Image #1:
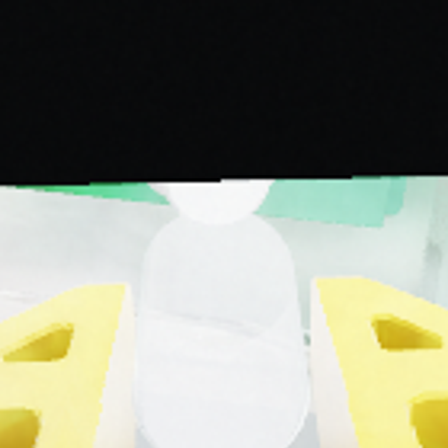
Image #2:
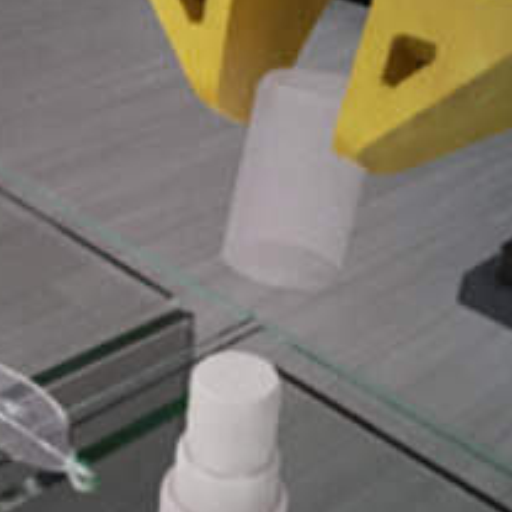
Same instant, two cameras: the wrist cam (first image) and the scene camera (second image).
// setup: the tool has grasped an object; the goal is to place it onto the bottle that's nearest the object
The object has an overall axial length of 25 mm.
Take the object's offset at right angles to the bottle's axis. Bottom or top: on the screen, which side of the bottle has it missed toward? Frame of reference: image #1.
bottom
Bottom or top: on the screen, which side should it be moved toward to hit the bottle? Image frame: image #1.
top
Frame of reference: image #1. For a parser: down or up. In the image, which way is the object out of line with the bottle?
down
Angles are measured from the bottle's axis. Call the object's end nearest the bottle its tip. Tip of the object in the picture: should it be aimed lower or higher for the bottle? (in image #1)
lower
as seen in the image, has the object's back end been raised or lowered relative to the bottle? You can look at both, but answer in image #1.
it's been lowered.
